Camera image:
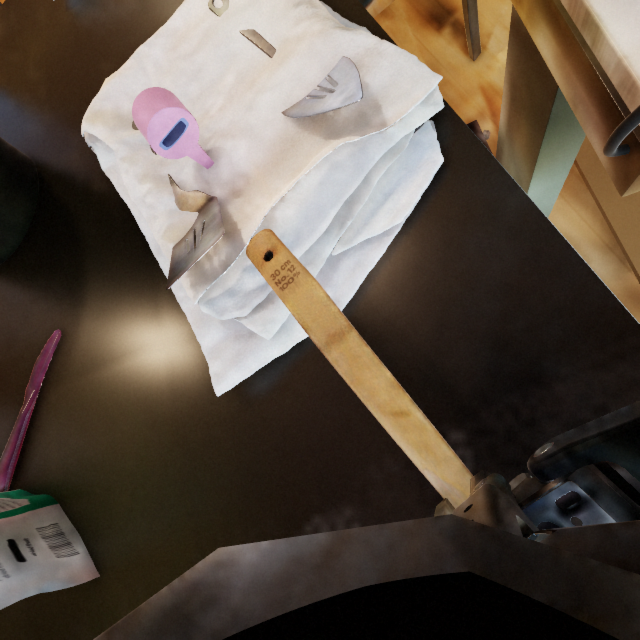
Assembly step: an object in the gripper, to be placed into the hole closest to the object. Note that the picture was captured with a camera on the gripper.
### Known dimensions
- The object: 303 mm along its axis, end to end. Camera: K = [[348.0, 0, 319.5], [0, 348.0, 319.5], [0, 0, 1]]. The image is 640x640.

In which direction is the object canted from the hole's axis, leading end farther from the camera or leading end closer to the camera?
farther
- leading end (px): x=256, y=239
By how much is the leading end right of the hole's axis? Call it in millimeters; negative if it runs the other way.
0.0
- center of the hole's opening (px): x=174, y=134
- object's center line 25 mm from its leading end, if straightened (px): x=277, y=266
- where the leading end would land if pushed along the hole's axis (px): x=175, y=135
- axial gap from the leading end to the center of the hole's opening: 124.6 mm
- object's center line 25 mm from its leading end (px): x=275, y=262
